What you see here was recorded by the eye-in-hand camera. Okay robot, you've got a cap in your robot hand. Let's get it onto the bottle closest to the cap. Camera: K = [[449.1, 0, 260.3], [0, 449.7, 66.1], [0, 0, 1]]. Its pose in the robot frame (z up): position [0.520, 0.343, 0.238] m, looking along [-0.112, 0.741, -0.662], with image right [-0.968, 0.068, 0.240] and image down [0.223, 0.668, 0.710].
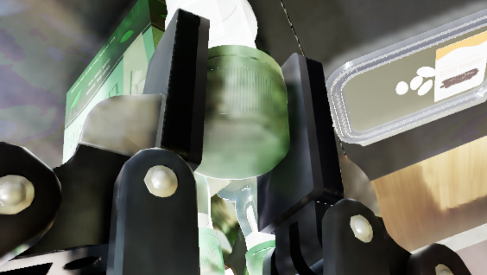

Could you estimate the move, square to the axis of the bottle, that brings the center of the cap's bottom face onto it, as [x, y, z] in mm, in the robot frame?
[1.8, -2.1, 0.0]

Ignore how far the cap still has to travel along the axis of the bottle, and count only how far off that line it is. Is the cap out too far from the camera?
Yes

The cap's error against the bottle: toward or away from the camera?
Away

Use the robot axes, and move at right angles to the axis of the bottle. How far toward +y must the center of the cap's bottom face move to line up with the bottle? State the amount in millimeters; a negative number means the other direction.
-2.1

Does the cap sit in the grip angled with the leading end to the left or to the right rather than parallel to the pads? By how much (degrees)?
Right, 1°

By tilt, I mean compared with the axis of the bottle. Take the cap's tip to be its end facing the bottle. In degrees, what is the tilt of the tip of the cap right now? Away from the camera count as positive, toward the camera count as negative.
+3°

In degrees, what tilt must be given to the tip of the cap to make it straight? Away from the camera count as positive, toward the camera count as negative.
-3°

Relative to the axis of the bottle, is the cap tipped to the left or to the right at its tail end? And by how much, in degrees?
Left, 12°

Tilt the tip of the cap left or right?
Left
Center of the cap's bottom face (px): x=232, y=81
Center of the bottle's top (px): x=220, y=62
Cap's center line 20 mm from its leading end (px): x=231, y=151
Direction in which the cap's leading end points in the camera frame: [-0.03, -0.71, 0.70]
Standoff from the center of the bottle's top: 5.1 mm
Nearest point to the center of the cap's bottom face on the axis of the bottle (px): x=223, y=77
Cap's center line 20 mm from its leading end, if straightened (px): x=250, y=150
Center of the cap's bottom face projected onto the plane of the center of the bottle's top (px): x=228, y=66
